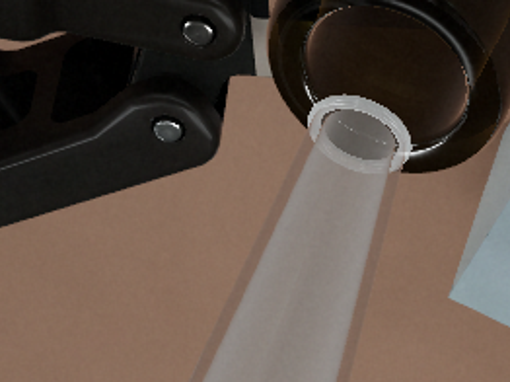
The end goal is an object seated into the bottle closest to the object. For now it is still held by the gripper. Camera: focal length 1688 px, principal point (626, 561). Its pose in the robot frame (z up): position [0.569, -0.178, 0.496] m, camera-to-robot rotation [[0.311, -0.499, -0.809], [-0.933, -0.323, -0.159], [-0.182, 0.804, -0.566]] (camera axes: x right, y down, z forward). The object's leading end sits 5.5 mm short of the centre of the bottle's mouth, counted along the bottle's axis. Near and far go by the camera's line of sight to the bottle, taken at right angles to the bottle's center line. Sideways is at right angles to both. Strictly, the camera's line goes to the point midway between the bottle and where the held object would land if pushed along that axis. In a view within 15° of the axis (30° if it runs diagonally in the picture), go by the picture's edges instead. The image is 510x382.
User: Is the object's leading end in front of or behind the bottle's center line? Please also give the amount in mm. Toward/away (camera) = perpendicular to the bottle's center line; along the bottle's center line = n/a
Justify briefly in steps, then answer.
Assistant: Leading end at (361, 129), bottle at (384, 81)
Gap along the axis ≈ 5.5 mm
Pushed straight in, it lands at (374, 99)
Its miss has a component of 19.7 px away from the viewer
Scale that way ≈ 6.32 px/mm
Offset = 19.7 / 6.32 = 3.1 mm
Final answer: behind, 3.1 mm

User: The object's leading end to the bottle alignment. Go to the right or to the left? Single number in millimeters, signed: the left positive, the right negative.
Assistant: -0.3

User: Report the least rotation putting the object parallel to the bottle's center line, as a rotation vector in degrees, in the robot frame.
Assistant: [-1, 7, 0]

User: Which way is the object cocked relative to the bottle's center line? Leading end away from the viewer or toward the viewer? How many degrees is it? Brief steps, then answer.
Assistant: Leading end at (361, 129)
30 mm back along its center line: (286, 338)
If it were straight, that would be at (285, 316)
The difference has a component of 21.4 px away from the viewer
At about 5.81 px/mm, that's 21.4 / 5.81 = 3.7 mm
Its rear end leans asin(3.7 / 30) = 7° that way, so its leading end points toward the viewer
Final answer: toward, 7°

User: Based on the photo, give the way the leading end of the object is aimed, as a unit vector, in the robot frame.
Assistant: [0.13, 0.02, -0.99]

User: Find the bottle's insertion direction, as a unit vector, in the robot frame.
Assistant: [0.00, 0.00, -1.00]

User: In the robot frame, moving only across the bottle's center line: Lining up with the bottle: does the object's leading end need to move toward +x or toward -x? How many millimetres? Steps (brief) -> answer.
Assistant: Move to the right ≈ 0.3 mm, along [-0.09, -1.00, 0.00]
Move away from the viewer ≈ -3.1 mm, along [-1.00, 0.09, 0.00]
x: 0.3 × -0.09 + -3.1 × -1.0 = 3.1 mm
Final answer: +x, 3.1 mm

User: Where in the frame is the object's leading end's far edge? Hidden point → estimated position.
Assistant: (349, 160)

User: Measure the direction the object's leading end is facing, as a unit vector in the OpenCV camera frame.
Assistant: [0.20, -0.87, 0.46]

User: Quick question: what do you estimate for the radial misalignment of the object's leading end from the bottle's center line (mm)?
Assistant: 3.1 mm
